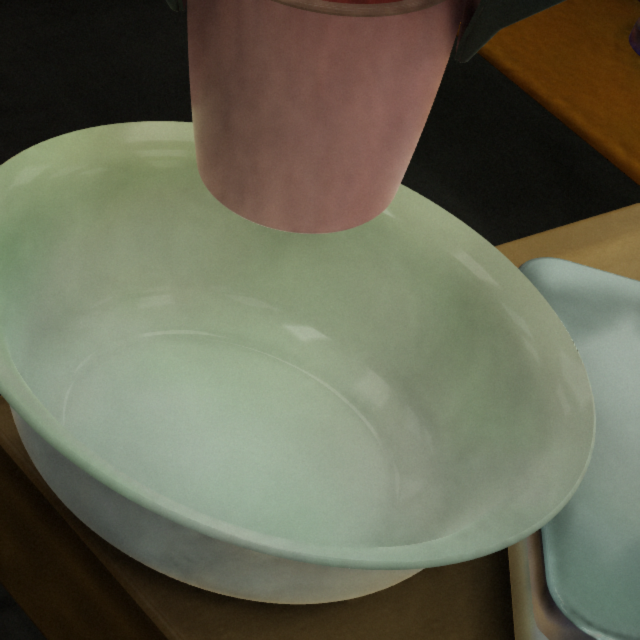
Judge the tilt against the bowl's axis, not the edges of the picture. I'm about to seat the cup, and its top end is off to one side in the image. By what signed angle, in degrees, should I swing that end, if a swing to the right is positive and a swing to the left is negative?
9°

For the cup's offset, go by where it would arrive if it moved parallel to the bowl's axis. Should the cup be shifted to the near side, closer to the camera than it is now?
Yes

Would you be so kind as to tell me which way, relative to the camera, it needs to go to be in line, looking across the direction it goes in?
Toward the camera

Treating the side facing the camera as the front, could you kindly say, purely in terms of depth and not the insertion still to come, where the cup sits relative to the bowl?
Behind it

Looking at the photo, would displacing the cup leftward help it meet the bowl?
No

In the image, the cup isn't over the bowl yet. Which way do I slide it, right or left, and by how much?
Right, 9.5 mm

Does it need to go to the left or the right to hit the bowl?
right

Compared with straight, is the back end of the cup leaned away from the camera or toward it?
Toward the camera

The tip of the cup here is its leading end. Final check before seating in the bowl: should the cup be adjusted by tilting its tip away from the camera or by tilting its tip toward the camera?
It should be adjusted by tilting its tip 6° toward the camera.
